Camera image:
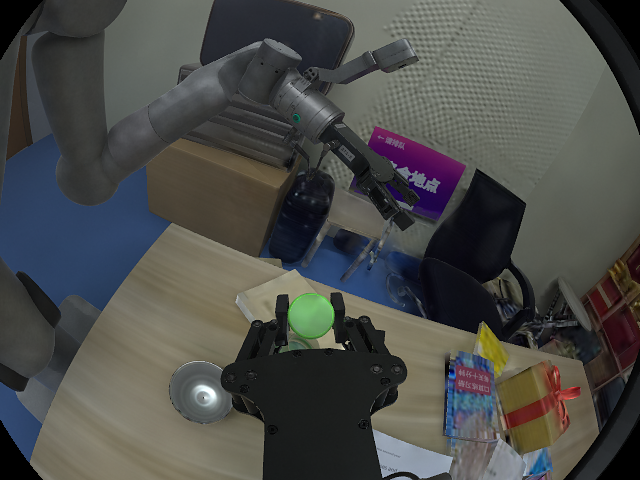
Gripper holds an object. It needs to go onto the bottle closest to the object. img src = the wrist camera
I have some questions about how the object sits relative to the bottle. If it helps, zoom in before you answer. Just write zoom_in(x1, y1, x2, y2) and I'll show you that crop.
zoom_in(230, 280, 360, 410)
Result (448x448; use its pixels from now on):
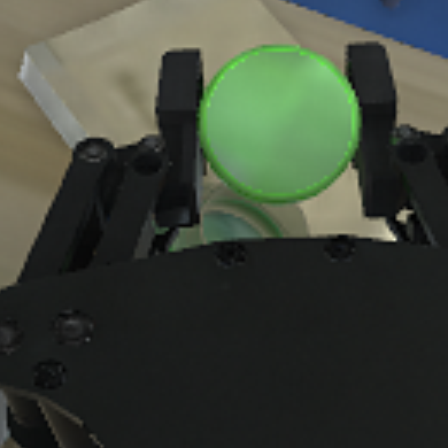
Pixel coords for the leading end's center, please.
x=277, y=130
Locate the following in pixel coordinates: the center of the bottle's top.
x=253, y=229
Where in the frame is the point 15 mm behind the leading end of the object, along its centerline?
x=277, y=122
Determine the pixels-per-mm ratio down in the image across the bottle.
4.4
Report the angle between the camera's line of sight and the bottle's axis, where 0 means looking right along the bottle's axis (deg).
28 degrees
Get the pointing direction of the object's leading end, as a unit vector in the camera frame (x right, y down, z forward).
[-0.03, 0.41, 0.91]
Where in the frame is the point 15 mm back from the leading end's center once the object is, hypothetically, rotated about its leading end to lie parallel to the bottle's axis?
x=304, y=94
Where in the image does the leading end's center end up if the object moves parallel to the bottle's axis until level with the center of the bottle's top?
x=250, y=167
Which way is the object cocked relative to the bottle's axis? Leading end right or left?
Right
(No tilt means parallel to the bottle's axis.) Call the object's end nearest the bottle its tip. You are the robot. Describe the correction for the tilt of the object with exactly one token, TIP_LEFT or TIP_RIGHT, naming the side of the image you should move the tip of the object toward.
TIP_LEFT
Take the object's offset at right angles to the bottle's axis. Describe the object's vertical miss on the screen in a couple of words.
Too far up
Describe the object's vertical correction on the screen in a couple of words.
Move it down
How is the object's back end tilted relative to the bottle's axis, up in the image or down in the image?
Down
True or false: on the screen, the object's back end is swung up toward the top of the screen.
False
